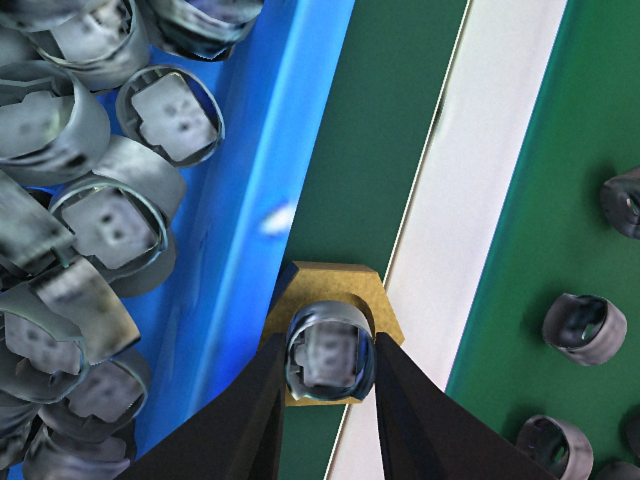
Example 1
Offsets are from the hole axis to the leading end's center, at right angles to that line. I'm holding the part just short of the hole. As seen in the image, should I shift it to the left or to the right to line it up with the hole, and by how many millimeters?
To the right, 4.6 mm
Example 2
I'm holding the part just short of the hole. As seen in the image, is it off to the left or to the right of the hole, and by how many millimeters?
To the left, 4.6 mm
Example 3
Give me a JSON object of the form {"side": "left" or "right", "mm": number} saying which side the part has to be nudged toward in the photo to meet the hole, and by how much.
{"side": "right", "mm": 4.6}
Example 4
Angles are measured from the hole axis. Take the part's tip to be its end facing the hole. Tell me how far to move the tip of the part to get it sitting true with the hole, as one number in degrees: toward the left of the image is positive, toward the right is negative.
12°
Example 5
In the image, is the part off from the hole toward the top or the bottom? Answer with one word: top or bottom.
top
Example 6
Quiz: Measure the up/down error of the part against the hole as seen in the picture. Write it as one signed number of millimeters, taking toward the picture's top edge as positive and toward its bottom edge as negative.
+3.6 mm
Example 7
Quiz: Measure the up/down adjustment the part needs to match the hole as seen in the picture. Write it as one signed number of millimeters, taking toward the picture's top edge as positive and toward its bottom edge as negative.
-3.6 mm
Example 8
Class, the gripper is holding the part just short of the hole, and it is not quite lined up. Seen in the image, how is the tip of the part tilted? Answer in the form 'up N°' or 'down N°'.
up 5°
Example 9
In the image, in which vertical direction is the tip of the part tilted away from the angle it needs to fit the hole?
Up
